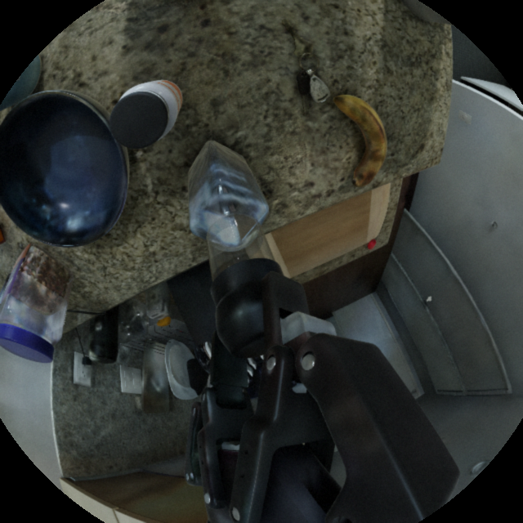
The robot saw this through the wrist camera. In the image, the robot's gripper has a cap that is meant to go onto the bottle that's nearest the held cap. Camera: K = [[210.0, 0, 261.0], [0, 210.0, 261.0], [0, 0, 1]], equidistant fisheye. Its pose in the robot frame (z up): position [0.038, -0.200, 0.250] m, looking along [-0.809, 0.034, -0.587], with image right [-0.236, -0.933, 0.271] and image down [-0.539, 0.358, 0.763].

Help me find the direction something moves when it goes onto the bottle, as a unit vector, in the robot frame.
[0.00, 0.00, -1.00]
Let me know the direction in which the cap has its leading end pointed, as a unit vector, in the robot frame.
[0.00, 0.08, -1.00]
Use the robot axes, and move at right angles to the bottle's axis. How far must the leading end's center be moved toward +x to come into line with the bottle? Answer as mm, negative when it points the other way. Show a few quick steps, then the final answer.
Move to the right ≈ 0.3 mm, along [-0.16, -0.99, 0.00]
Move further from the camera ≈ 2.3 mm, along [-0.99, 0.16, 0.00]
x: 0.3 × -0.16 + 2.3 × -0.99 = -2.3 mm
Final answer: -2.3
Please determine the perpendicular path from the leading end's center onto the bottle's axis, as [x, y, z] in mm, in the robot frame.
[-2.4, 0.1, 0.0]
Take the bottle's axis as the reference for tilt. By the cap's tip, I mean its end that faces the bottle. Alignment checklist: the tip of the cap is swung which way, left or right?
left
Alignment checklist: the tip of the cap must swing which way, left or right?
right
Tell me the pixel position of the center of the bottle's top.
[245, 277]
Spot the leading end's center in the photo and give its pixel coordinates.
[247, 283]
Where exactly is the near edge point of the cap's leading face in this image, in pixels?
[240, 261]
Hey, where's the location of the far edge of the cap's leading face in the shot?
[251, 299]
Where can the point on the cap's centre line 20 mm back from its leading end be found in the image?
[257, 310]
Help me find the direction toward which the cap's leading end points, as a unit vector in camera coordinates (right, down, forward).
[-0.34, -0.73, 0.59]
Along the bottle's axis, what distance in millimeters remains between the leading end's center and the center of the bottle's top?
6.2 mm
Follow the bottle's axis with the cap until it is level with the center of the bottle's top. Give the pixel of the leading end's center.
[244, 275]
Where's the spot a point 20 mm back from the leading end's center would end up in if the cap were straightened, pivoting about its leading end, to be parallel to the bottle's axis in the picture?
[255, 311]
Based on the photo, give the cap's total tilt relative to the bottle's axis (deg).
4
